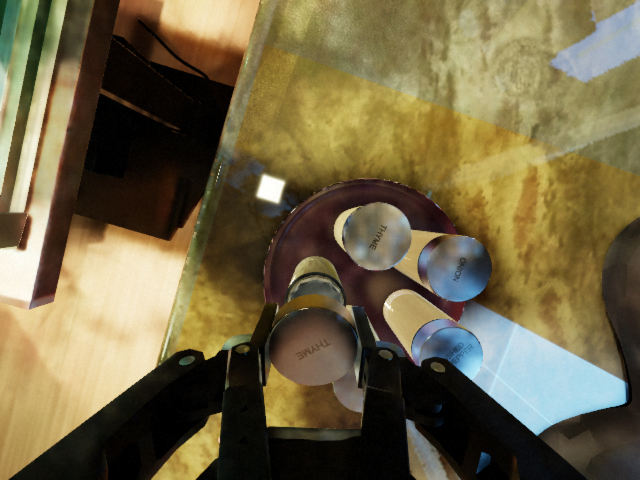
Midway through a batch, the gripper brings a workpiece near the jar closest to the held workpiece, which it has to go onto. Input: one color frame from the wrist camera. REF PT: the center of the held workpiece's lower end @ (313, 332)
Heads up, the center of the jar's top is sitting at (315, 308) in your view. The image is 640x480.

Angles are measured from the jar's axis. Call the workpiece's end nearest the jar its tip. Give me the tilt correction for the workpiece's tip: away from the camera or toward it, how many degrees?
Away from the camera, 9.3°
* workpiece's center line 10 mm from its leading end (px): (313, 344)
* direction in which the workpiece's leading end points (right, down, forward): [0.01, -0.24, 0.97]
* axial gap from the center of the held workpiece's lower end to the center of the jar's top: 35.8 mm
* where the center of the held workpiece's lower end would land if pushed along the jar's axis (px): (314, 308)
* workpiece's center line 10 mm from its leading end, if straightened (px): (313, 341)
